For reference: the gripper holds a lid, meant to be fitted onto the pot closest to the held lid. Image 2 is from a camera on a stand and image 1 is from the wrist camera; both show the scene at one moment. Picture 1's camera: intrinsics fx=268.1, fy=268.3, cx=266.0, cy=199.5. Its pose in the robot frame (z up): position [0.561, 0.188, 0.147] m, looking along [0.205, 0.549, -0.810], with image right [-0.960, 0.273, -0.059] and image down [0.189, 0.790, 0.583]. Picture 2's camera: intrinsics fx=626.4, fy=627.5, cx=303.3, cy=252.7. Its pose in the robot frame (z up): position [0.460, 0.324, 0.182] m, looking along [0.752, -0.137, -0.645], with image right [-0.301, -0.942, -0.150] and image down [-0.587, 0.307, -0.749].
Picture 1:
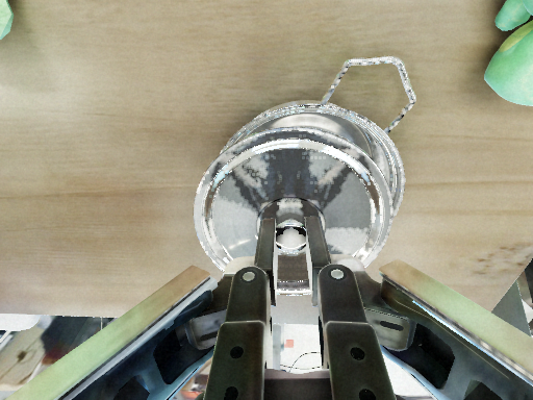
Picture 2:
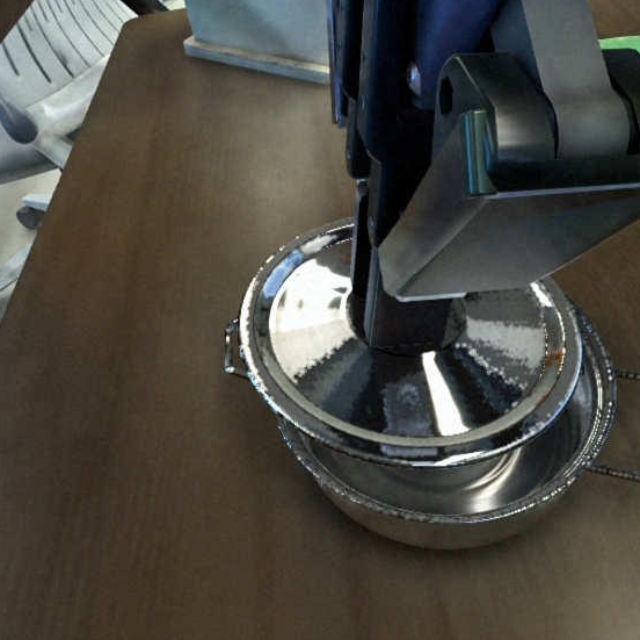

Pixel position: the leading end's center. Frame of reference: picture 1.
[290, 223]
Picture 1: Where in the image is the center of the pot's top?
[304, 200]
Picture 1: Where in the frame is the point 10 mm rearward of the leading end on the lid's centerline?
[290, 235]
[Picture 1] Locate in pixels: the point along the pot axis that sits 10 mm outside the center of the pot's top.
[305, 212]
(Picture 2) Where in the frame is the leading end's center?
[404, 319]
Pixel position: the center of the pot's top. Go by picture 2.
[432, 359]
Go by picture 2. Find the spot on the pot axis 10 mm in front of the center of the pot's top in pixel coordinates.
[432, 337]
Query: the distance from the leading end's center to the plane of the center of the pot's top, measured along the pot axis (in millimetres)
11.2 mm
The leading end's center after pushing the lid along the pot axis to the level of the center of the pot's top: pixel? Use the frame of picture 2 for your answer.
[406, 344]
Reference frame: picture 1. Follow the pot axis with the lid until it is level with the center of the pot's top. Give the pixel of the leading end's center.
[290, 210]
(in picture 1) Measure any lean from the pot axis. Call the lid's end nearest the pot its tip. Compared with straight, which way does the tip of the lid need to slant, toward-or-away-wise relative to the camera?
Toward the camera
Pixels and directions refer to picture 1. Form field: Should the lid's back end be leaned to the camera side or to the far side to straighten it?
The back end should be leaned 7° to the far side.
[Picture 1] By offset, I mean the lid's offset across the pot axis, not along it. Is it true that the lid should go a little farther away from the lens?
No
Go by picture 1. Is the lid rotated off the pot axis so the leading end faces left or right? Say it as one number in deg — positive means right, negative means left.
-1
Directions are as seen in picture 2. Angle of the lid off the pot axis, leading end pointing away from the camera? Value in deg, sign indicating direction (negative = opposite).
-1
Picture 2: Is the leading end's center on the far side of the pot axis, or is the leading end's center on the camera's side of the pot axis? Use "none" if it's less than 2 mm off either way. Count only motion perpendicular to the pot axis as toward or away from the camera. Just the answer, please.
far side
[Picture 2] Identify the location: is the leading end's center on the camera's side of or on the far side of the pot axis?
far side
